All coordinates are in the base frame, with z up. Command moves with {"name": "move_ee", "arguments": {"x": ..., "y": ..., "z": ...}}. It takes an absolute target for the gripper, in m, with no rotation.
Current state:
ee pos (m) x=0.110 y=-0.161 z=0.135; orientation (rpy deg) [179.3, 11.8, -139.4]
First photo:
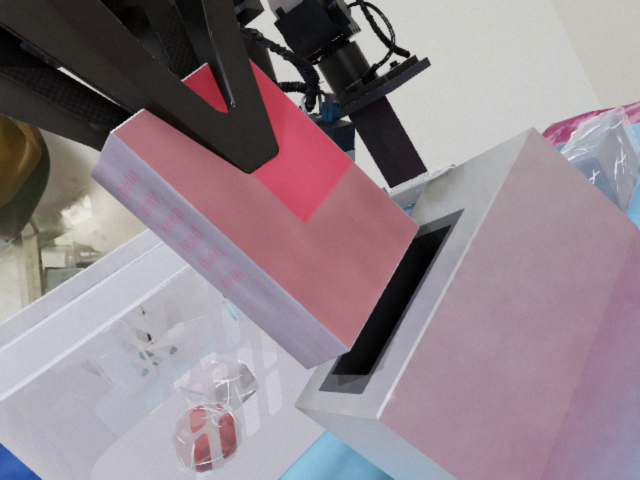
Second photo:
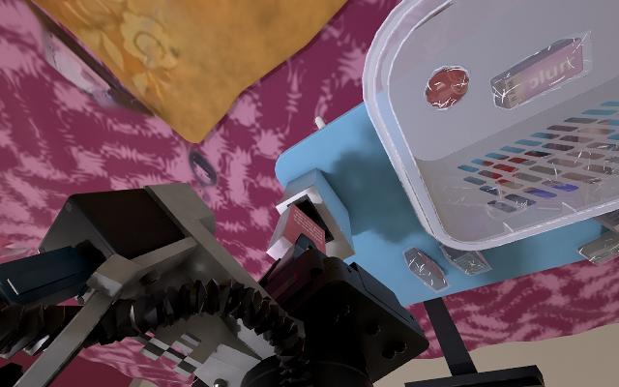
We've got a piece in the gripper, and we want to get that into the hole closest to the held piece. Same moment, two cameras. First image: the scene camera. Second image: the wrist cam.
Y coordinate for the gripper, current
-0.161 m
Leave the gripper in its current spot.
{"name": "move_ee", "arguments": {"x": 0.110, "y": -0.161, "z": 0.135}}
